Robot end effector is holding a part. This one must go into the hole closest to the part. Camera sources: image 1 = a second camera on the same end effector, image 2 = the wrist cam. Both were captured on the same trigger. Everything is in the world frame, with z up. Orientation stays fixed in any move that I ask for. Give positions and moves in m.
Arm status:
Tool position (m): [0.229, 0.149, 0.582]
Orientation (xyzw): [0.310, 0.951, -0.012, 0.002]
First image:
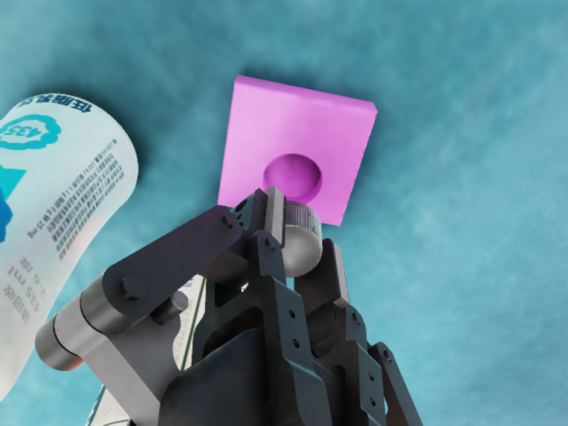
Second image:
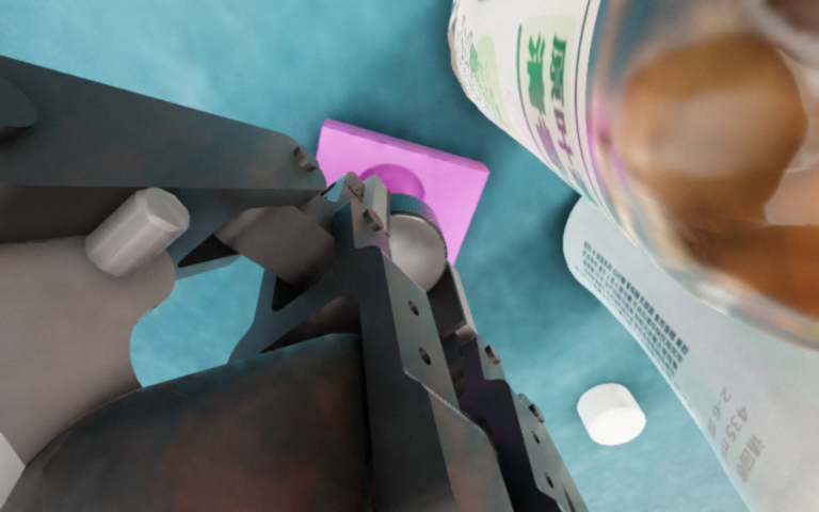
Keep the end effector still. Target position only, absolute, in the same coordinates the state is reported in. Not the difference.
[0.229, 0.149, 0.582]
